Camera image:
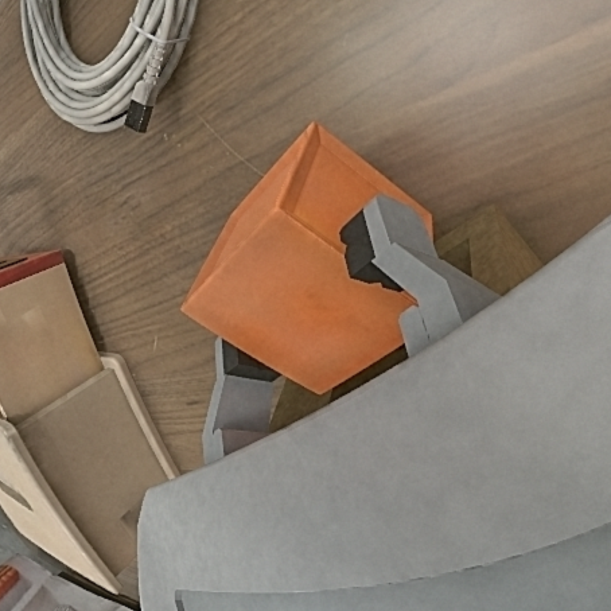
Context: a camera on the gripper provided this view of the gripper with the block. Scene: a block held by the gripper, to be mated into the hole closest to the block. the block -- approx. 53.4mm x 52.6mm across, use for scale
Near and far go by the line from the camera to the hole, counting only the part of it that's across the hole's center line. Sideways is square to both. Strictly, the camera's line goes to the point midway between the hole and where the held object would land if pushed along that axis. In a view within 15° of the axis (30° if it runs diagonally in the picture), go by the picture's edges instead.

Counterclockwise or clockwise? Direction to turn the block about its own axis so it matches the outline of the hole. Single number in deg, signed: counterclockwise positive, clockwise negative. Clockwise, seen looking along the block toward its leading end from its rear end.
1.2
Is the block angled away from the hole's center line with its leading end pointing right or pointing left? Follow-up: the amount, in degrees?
right, 9.1 degrees
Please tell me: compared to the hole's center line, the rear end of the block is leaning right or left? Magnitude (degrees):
left, 9.1 degrees
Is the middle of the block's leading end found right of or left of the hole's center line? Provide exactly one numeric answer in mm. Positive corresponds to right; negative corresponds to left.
0
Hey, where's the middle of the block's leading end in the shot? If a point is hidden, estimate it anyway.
(379, 304)
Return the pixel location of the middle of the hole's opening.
(402, 325)
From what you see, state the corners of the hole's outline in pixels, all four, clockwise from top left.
(353, 308), (468, 237), (477, 347), (325, 417)
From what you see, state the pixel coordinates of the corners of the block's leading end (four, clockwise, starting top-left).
(339, 291), (433, 214), (439, 322), (320, 396)
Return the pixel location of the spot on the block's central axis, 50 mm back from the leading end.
(257, 219)
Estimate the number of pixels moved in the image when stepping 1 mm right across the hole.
2.9
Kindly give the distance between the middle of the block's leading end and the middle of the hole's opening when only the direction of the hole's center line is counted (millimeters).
11 mm
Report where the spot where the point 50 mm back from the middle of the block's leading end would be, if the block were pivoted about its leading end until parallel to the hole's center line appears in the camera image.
(274, 199)
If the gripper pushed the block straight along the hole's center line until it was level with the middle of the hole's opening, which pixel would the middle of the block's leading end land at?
(399, 323)
